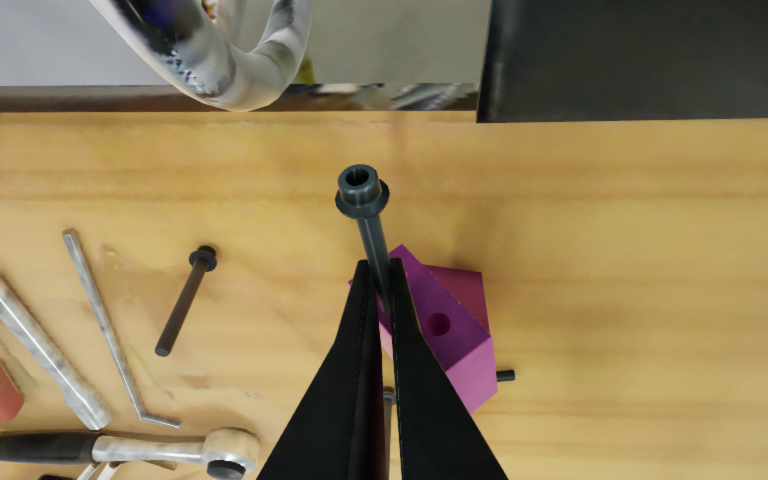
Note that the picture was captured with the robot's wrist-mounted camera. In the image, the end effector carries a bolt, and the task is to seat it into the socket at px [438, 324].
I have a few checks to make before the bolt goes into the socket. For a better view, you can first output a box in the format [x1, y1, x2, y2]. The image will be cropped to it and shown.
[310, 230, 480, 400]
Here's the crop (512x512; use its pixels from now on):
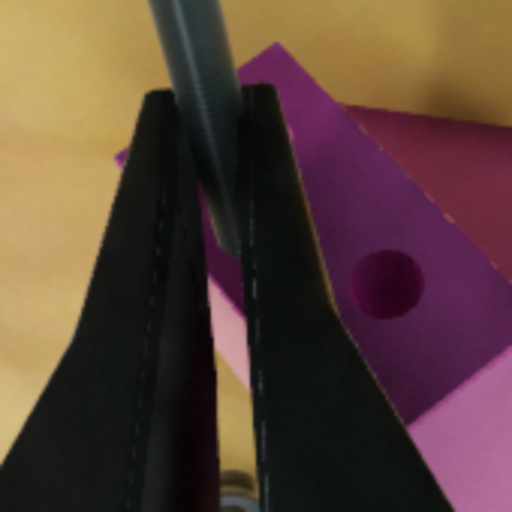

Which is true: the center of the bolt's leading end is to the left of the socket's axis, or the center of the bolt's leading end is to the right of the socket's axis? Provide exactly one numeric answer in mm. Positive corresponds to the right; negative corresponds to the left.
-11

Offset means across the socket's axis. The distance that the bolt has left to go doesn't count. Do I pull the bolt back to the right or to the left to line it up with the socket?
right

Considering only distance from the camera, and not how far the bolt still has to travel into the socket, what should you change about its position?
Move it closer to the camera

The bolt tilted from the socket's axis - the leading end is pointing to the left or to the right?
Left

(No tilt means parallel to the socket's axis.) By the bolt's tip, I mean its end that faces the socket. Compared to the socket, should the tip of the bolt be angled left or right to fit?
Right.

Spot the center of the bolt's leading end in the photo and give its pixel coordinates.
(245, 237)

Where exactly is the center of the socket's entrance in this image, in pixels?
(386, 284)

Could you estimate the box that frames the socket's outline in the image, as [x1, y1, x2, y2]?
[347, 249, 424, 319]

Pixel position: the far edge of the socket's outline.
(373, 251)

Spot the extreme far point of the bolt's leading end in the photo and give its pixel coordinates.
(238, 213)

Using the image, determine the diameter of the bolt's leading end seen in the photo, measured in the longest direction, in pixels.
58

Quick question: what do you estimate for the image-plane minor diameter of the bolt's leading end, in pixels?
50

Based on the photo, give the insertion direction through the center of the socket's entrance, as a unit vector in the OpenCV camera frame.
[0.21, 0.58, 0.79]

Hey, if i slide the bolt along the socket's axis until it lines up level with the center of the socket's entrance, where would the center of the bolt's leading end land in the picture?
(254, 258)
